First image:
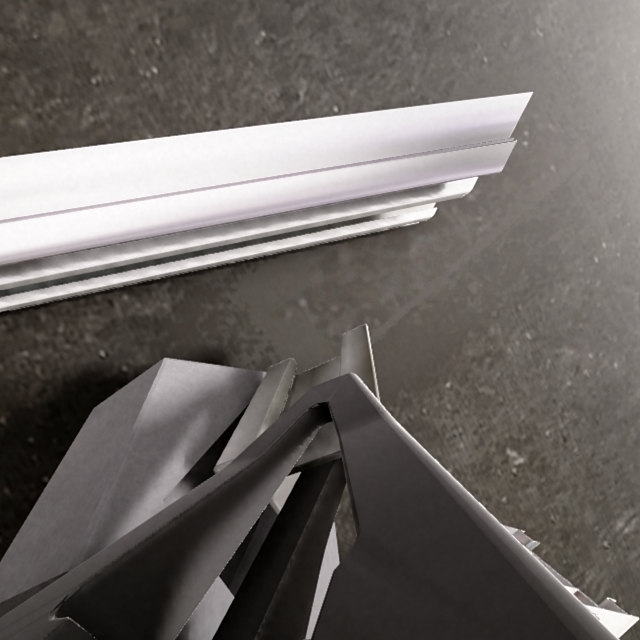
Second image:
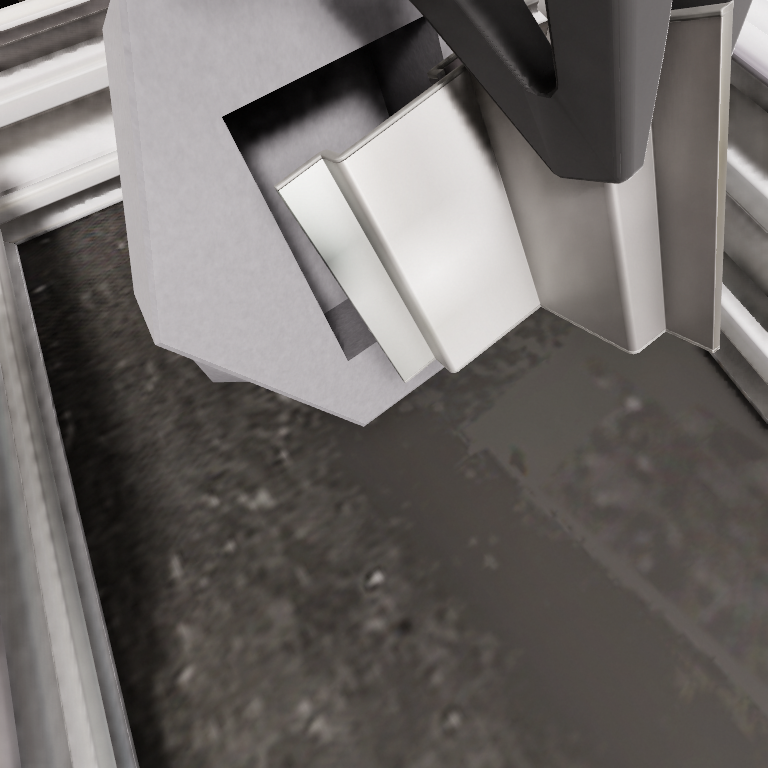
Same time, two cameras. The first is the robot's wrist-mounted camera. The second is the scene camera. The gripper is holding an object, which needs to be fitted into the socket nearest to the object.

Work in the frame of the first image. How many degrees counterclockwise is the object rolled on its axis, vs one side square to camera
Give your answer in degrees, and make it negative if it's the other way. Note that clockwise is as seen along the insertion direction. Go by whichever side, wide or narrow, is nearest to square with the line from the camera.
+35.8

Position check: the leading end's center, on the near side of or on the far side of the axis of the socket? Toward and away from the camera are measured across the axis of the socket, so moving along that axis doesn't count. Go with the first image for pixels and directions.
far side

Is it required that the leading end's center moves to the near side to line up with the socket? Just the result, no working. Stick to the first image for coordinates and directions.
yes

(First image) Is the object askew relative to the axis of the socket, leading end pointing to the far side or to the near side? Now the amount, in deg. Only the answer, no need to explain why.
5.3° to the near side

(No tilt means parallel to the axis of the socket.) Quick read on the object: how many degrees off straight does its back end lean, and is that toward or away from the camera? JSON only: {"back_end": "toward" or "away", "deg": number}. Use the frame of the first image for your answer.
{"back_end": "away", "deg": 5.3}

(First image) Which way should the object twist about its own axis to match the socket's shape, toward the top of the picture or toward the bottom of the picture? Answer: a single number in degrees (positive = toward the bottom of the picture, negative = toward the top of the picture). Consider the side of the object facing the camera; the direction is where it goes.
-8.4

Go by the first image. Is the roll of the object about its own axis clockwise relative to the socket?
no
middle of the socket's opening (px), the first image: (259, 490)
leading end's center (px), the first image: (280, 455)
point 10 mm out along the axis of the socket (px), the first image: (281, 480)
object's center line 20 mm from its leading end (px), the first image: (327, 438)
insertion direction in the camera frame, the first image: [-0.81, 0.51, 0.28]
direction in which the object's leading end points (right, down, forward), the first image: [-0.88, 0.42, 0.23]
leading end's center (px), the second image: (434, 236)
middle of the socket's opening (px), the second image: (385, 205)
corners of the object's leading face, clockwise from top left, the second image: (273, 186), (478, 34), (544, 270), (402, 380)
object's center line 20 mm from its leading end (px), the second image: (486, 262)
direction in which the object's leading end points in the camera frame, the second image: [-0.43, -0.49, 0.76]
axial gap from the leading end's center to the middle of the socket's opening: 9.0 mm
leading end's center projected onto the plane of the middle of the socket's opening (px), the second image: (411, 230)
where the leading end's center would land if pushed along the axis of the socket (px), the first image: (261, 464)
